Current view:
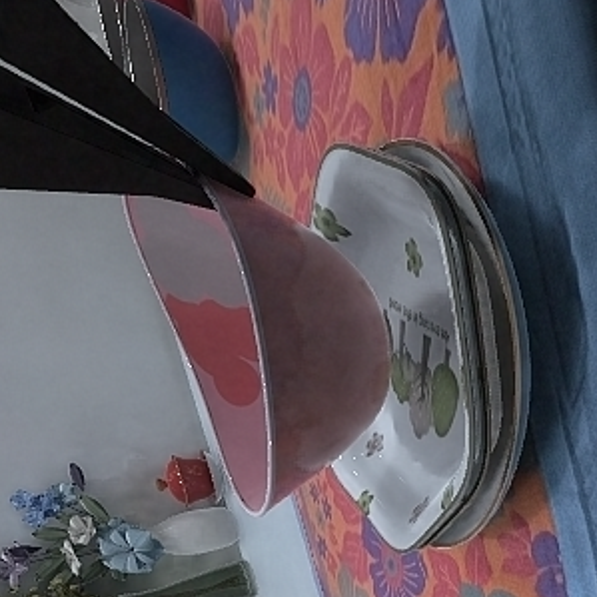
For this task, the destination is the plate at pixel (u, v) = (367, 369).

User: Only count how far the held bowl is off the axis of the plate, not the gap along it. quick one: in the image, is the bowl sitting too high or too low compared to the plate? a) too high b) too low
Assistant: a

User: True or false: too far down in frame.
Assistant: False

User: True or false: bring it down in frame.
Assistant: True
